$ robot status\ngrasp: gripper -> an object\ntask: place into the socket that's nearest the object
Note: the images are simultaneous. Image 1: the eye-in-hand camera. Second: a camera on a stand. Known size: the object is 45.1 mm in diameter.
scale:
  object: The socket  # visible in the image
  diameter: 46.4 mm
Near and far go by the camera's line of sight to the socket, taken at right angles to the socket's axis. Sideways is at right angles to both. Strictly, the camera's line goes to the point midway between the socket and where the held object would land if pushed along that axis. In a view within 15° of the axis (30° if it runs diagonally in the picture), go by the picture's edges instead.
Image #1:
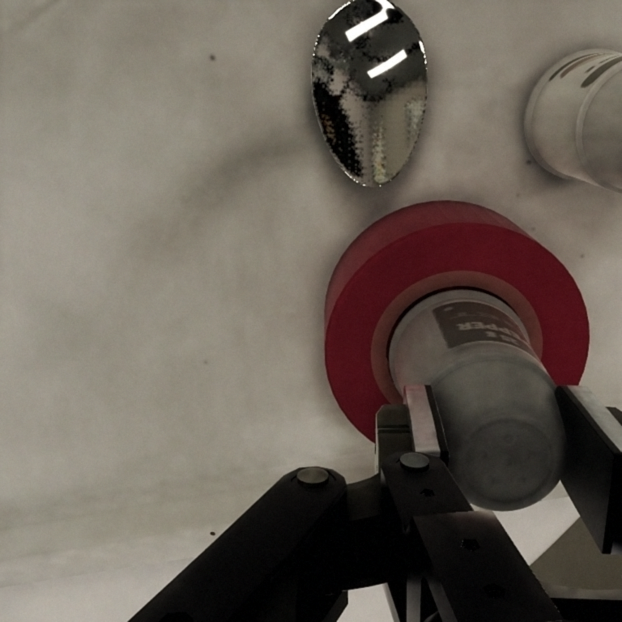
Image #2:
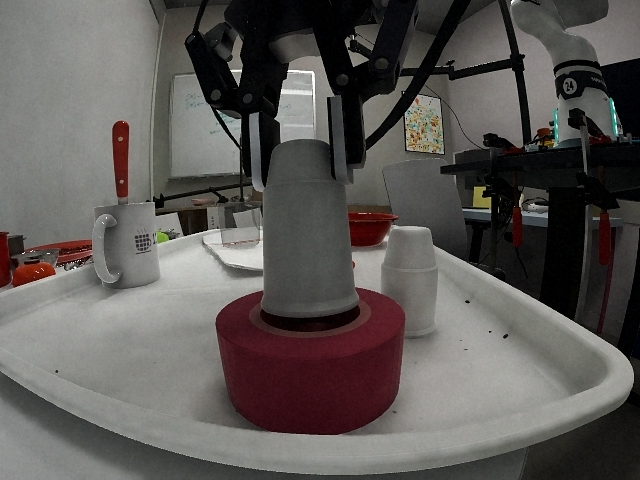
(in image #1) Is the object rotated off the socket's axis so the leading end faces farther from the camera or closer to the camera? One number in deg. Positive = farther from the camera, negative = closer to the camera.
6.0
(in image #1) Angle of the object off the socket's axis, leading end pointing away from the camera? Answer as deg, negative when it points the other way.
6.0
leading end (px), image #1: (458, 356)
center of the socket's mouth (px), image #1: (456, 352)
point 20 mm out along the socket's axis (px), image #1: (468, 379)
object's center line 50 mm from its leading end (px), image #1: (487, 419)
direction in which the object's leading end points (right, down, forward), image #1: [0.07, -0.25, 0.97]
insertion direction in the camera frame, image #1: [0.02, -0.34, 0.94]
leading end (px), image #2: (310, 303)
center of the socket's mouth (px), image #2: (310, 310)
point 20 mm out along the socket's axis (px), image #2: (308, 268)
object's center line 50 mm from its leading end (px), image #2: (304, 194)
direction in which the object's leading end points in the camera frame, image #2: [0.05, 1.00, 0.04]
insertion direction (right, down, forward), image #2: [0.03, 0.99, 0.14]
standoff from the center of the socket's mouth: 3.4 mm
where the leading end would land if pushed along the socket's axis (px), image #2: (310, 310)
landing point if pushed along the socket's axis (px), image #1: (456, 352)
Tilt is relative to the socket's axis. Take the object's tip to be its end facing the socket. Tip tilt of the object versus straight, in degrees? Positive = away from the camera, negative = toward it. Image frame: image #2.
-5.9°
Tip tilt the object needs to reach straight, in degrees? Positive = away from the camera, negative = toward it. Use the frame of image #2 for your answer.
+5.9°
